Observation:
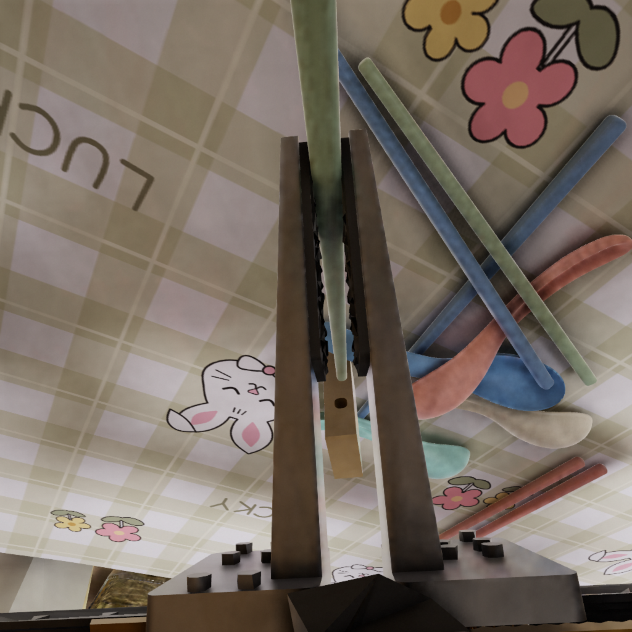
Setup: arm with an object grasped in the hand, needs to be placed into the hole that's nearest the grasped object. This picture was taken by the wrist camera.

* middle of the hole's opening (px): (340, 403)
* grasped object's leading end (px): (341, 376)
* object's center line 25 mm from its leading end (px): (340, 356)
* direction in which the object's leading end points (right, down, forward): [0.08, 0.46, 0.88]
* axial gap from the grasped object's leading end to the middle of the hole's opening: 17.7 mm
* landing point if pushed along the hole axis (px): (345, 399)
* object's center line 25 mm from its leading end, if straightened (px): (335, 340)
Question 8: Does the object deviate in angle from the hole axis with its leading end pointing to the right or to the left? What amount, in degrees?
left, 2°
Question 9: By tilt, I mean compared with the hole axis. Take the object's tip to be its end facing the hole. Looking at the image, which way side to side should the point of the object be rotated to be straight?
Right
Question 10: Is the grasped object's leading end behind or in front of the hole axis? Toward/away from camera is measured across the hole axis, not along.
behind
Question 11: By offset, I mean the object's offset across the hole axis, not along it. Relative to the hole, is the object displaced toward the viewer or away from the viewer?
Away from the viewer
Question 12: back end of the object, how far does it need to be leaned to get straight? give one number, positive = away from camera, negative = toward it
+21°
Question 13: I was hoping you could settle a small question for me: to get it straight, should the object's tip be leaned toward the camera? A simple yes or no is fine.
Yes
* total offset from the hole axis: 3.2 mm
